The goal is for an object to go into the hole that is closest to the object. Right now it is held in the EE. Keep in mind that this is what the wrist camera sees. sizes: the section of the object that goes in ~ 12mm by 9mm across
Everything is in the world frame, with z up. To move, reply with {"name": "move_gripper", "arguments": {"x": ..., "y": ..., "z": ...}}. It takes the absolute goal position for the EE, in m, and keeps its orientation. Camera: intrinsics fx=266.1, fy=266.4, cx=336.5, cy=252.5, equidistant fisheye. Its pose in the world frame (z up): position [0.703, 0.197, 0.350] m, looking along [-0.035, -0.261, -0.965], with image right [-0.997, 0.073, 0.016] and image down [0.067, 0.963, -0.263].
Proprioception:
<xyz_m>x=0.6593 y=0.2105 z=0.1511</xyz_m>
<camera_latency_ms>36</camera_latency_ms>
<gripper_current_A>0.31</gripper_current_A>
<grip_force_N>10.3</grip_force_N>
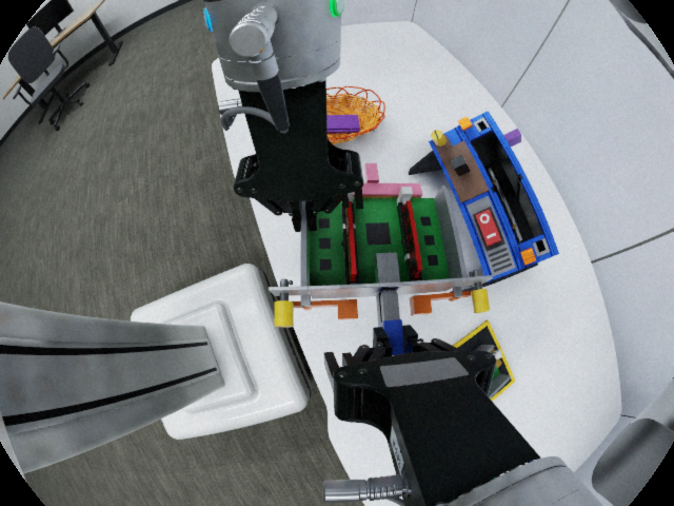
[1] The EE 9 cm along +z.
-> {"name": "move_gripper", "arguments": {"x": 0.6593, "y": 0.2105, "z": 0.2411}}
